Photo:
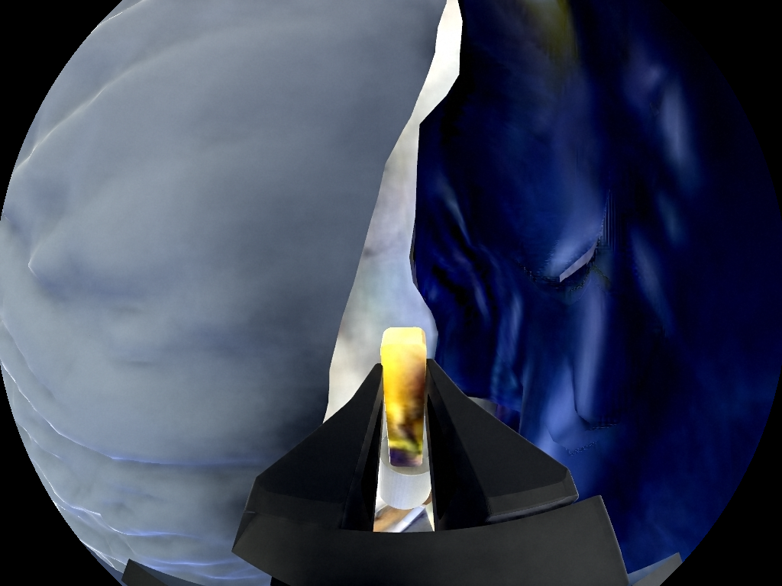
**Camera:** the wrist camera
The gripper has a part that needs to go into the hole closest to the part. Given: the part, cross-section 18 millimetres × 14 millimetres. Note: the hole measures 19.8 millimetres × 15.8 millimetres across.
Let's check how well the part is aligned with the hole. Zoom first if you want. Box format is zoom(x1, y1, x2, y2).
zoom(300, 330, 480, 510)
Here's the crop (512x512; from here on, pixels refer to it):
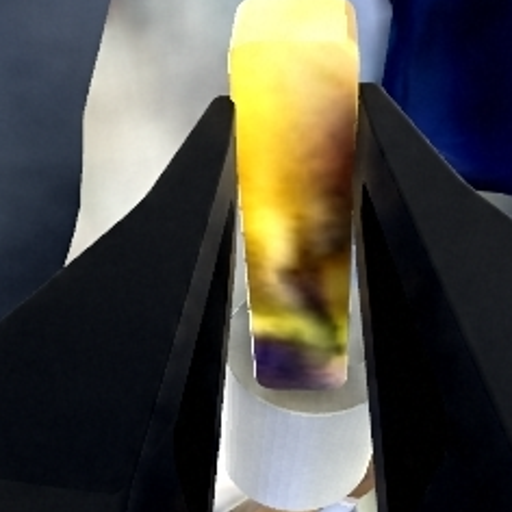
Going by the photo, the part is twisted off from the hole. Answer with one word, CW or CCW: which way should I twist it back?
CCW
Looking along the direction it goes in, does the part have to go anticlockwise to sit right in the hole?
Yes
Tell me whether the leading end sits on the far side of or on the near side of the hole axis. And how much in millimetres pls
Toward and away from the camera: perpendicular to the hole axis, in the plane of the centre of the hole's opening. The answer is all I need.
Near side, 10.4 mm
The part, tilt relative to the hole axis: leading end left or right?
Right
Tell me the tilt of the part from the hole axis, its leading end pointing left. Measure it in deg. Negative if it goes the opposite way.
-5.1
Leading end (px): (301, 365)
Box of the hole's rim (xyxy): [262, 309, 366, 375]
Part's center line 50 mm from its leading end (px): (298, 197)
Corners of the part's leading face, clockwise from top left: (264, 339), (341, 339), (341, 392), (260, 391)
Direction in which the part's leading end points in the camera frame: [0.05, 0.93, 0.36]
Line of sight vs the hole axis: 36.7°
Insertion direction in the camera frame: [-0.04, 0.93, 0.36]
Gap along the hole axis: 4.9 mm
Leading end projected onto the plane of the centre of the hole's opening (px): (299, 378)
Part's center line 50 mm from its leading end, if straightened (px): (326, 196)
